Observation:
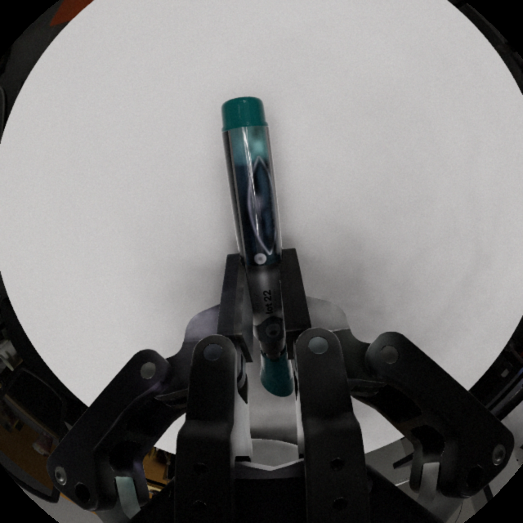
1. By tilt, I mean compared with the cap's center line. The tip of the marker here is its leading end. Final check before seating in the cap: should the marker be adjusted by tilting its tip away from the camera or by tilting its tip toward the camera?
It should be adjusted by tilting its tip 4.4° toward the camera.
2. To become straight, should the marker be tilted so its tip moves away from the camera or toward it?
It should be tilted so its tip moves toward the camera.
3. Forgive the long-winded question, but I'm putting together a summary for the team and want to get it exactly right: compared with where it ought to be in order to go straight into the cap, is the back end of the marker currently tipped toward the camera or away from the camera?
Toward
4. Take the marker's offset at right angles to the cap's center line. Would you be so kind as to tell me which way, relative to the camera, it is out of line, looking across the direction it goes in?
Toward the camera
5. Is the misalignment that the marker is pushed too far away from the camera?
No
